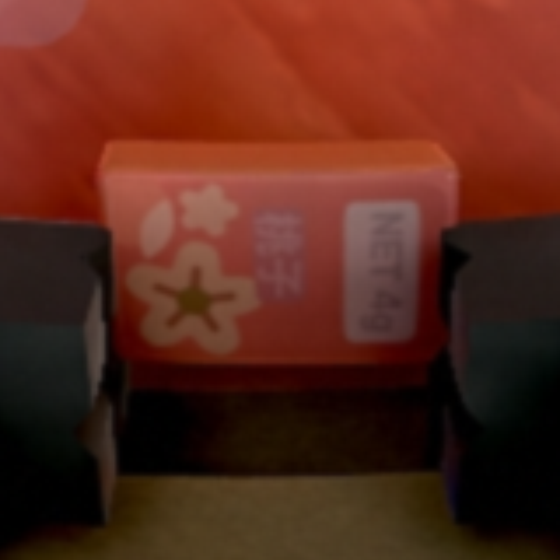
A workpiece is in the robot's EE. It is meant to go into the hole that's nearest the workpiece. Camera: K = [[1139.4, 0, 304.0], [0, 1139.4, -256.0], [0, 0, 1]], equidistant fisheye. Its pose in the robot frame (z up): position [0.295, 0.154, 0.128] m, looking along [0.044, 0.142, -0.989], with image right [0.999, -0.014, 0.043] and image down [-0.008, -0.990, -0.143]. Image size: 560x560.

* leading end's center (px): [277, 358]
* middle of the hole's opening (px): [275, 432]
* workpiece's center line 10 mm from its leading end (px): [276, 246]
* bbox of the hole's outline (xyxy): [75, 383, 477, 473]
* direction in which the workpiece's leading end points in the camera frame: [0.00, 1.00, 0.00]
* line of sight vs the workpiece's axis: 59°
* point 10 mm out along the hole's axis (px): [273, 335]
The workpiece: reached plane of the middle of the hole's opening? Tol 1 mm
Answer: no
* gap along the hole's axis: 7.7 mm
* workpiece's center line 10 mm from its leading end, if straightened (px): [275, 252]
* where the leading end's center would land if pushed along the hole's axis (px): [278, 430]
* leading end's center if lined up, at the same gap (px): [274, 359]
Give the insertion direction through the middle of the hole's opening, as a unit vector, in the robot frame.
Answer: [0.00, -0.97, -0.23]
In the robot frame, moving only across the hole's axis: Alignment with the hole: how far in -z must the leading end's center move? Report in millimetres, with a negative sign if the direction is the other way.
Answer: -0.2
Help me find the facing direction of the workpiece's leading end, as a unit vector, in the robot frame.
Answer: [-0.01, -0.99, -0.14]
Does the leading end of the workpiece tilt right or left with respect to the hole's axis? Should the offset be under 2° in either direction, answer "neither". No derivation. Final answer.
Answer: neither
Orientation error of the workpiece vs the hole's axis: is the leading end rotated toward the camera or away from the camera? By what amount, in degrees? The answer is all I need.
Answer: 5° toward
